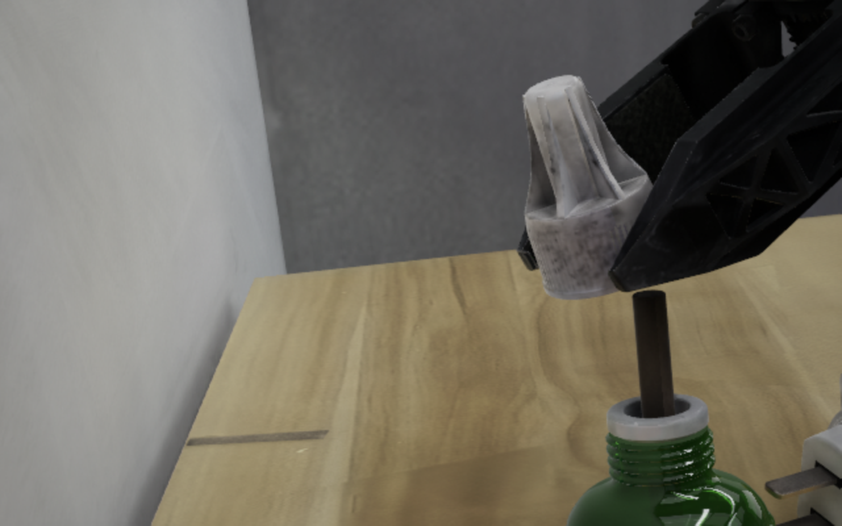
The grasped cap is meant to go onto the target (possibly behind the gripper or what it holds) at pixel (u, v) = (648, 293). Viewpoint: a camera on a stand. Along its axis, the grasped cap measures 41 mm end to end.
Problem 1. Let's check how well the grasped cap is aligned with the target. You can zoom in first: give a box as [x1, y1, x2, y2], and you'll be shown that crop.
[490, 110, 750, 370]
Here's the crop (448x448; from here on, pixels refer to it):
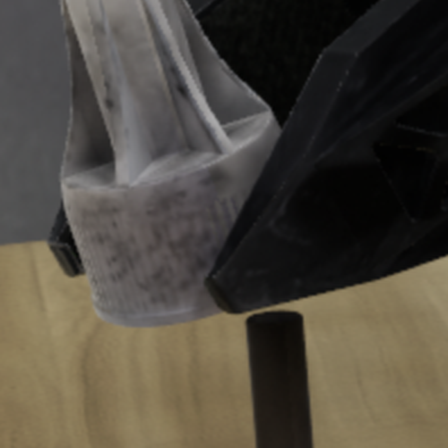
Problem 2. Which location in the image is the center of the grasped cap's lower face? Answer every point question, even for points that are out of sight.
(207, 275)
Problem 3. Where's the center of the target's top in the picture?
(274, 316)
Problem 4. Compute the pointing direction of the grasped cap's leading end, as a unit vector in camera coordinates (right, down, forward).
[0.32, 0.90, 0.30]
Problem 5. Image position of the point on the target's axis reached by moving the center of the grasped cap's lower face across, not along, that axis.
(269, 264)
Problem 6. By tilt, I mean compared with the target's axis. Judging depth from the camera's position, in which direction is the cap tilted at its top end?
Toward the camera's position
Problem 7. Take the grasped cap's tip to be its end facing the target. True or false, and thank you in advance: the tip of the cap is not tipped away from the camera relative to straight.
False
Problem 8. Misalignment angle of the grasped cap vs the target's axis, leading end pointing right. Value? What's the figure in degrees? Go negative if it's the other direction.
12
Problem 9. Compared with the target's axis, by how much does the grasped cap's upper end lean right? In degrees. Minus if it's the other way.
-12
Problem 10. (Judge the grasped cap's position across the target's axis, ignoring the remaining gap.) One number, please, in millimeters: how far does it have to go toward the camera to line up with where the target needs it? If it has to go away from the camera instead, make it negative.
-2 mm
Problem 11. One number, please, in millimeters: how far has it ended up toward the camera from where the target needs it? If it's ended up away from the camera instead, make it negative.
+2 mm
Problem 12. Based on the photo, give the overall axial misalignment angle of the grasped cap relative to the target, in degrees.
14°
